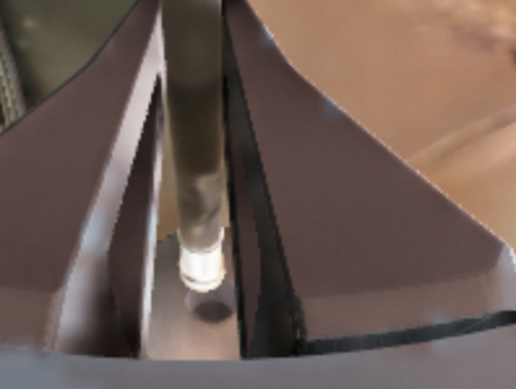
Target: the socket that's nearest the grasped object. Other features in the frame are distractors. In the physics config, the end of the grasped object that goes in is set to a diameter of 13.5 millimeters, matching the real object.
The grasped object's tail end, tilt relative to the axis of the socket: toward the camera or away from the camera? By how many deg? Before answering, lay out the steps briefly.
If it were straight, the grasped object would be seen about 22° from end-on
It's seen about 22° from end-on
Its tail end leans 22 - 22 = 0°
Answer: 0°

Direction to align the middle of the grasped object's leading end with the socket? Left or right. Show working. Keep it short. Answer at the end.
Leading end at (202, 273), socket at (212, 300)
Gap along the axis ≈ 25.3 mm
Pushed straight in, it lands at (203, 300)
Its miss has a component of 9.0 px left
Scale that way ≈ 2.98 px/mm
Offset = 9.0 / 2.98 = 3.0 mm
Answer: Right

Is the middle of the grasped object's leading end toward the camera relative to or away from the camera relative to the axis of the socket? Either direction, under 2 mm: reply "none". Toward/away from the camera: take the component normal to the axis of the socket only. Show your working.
Leading end at (202, 273), socket at (212, 300)
Gap along the axis ≈ 25.3 mm
Pushed straight in, it lands at (203, 300)
Its miss has a component of 0.3 px away from the camera
Scale that way ≈ 2.59 px/mm
Offset = 0.3 / 2.59 = 0.1 mm
Answer: none

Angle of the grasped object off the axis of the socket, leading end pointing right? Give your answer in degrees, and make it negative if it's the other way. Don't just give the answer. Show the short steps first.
Leading end at (202, 273)
50 mm back along its center line: (199, 201)
If it were straight, that would be at (200, 200)
The difference has a component of 1.5 px left
At about 4.07 px/mm, that's 1.5 / 4.07 = 0.4 mm
Its tail end leans asin(0.4 / 50) = 0° that way
Answer: 0

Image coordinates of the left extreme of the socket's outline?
(186, 300)

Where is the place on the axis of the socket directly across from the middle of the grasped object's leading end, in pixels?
(212, 274)
